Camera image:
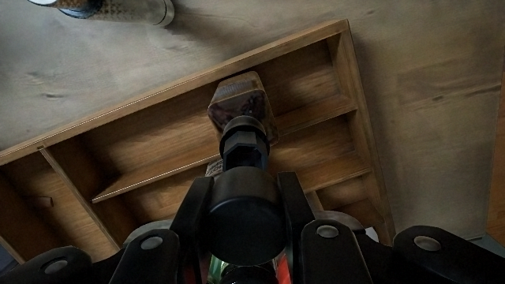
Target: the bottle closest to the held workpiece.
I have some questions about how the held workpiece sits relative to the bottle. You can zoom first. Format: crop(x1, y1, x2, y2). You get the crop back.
crop(140, 130, 280, 270)
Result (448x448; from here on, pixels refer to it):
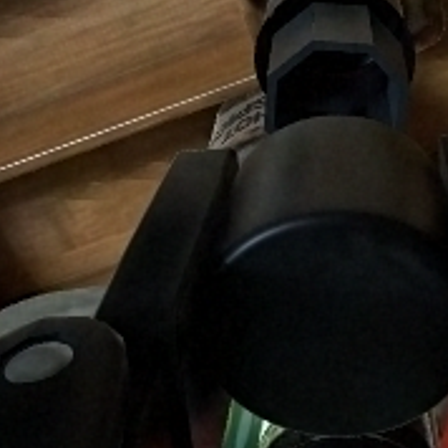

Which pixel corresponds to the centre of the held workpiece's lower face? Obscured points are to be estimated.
(339, 214)

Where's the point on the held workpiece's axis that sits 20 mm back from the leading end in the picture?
(338, 332)

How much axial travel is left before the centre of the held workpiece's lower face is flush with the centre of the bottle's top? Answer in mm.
24.4 mm

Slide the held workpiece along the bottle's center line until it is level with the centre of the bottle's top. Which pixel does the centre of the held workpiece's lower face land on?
(336, 118)

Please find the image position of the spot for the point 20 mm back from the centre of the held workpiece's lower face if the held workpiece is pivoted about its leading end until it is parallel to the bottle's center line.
(342, 332)

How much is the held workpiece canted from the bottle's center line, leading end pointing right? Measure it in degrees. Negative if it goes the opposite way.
1.2

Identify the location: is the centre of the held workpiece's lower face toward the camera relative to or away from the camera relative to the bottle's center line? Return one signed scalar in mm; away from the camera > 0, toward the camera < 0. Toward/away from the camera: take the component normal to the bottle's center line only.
1.6
